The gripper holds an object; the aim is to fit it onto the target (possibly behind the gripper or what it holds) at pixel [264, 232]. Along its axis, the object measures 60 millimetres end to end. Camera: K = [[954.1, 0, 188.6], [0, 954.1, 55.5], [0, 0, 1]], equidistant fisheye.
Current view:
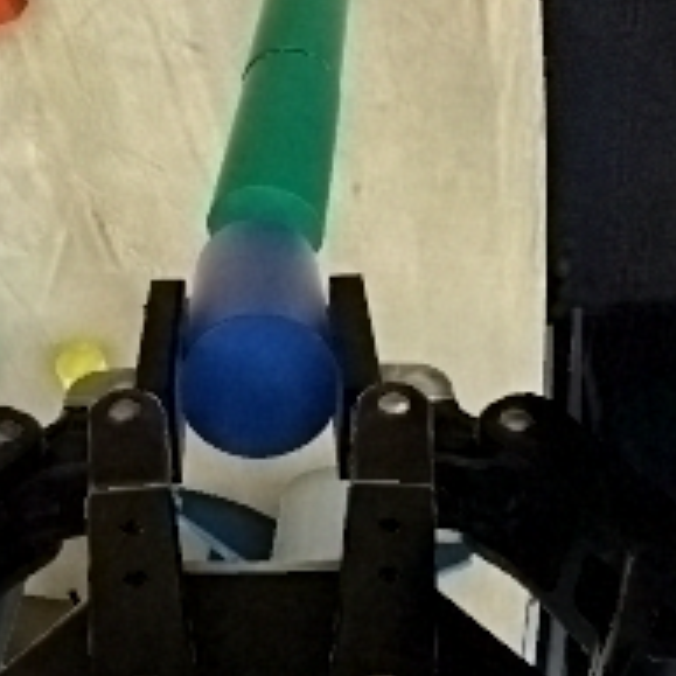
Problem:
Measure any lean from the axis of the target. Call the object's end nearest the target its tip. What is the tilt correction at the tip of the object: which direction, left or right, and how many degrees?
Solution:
Right, 4°

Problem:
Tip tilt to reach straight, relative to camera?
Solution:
28° toward the camera.
